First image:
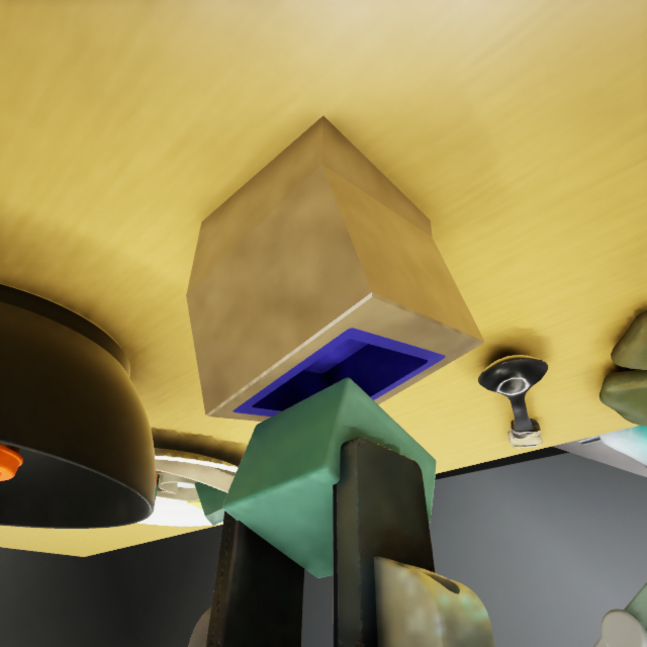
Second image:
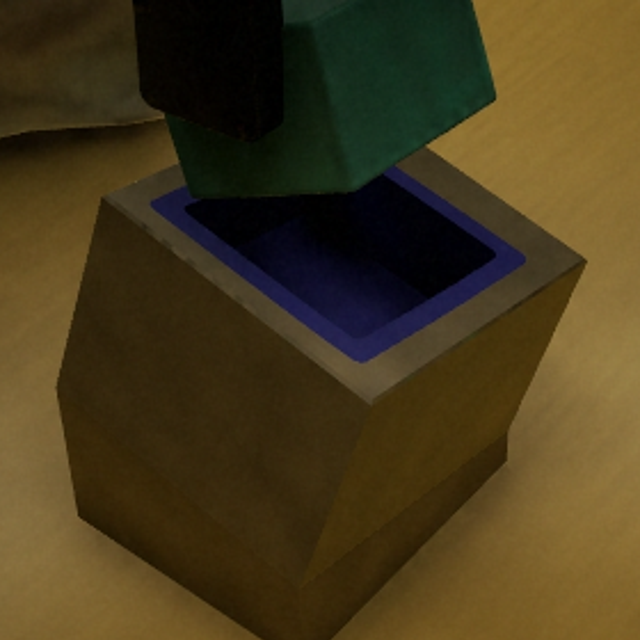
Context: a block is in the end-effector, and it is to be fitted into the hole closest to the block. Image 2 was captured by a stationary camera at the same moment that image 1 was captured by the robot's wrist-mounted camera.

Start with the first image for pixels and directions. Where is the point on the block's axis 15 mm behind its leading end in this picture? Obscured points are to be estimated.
[330, 488]

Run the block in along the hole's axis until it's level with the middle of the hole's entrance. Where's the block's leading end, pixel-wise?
[327, 388]

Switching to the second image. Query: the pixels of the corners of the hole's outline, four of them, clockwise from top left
[180, 208], [333, 136], [500, 255], [358, 343]

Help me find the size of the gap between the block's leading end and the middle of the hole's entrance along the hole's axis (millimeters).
15

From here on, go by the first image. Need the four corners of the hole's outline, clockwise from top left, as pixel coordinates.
[250, 407], [351, 336], [430, 361], [335, 417]

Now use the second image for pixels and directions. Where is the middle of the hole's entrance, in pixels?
[345, 232]

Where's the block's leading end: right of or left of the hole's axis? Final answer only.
Left

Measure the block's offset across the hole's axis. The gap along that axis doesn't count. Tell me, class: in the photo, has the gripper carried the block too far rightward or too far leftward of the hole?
It has carried it too far leftward.

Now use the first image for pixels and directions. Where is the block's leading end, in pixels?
[343, 439]

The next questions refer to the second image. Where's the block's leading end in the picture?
[345, 154]

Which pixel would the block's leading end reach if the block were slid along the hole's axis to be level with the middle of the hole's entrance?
[319, 231]

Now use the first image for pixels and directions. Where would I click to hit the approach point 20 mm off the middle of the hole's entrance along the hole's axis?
[364, 452]

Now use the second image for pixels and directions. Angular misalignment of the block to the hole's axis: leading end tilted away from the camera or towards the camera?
Towards

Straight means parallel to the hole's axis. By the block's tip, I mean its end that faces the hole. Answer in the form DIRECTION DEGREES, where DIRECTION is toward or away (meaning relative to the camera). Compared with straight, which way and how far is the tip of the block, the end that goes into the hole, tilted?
toward 12

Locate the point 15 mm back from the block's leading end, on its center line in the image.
[318, 59]

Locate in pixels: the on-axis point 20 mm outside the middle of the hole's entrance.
[382, 128]

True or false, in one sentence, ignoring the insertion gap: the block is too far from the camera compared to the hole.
False, it is not too far from the camera.

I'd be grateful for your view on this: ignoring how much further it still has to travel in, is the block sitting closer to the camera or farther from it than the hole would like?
closer

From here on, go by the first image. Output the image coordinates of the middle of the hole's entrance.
[342, 383]

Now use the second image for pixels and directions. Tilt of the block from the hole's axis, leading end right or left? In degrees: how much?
34° right

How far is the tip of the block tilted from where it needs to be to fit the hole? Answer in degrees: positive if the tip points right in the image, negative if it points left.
+34°

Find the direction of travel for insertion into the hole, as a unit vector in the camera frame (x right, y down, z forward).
[-0.30, 0.74, 0.61]

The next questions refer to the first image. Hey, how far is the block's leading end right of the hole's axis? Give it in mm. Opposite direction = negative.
-4

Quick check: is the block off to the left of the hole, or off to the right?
It's off to the left.
